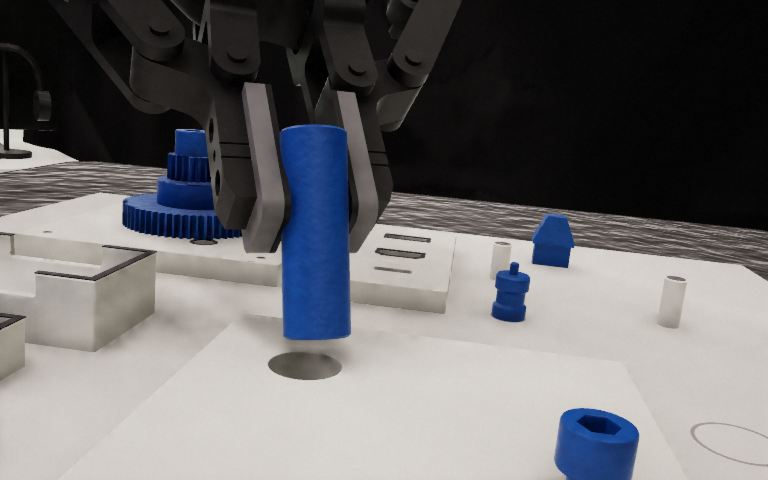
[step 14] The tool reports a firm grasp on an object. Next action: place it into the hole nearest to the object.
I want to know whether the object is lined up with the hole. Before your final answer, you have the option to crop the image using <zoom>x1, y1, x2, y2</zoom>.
<zoom>130, 70, 500, 440</zoom>
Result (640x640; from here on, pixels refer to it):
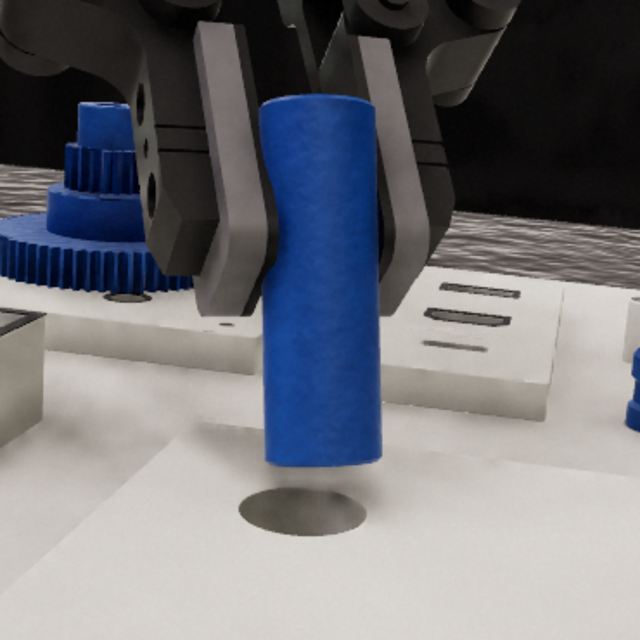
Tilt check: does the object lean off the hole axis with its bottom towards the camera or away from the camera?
Towards
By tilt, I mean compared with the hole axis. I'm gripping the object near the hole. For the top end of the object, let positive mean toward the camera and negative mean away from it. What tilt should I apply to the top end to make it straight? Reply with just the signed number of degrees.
15
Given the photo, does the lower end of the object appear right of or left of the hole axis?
Right
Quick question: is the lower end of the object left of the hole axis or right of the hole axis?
Right
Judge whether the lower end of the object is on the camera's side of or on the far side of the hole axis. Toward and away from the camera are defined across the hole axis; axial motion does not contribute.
Far side
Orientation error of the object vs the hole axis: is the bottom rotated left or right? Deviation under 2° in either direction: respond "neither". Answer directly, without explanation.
Right
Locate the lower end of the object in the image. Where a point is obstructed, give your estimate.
[323, 462]
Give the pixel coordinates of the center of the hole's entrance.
[303, 509]
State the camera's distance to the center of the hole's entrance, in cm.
16.8 cm
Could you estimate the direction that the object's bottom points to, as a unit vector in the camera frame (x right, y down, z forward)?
[0.02, 1.00, -0.05]
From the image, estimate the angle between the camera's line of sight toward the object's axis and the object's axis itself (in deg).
85
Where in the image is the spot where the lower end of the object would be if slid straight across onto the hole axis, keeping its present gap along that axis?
[306, 467]
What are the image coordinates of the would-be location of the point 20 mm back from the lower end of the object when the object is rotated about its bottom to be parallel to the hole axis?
[334, 318]
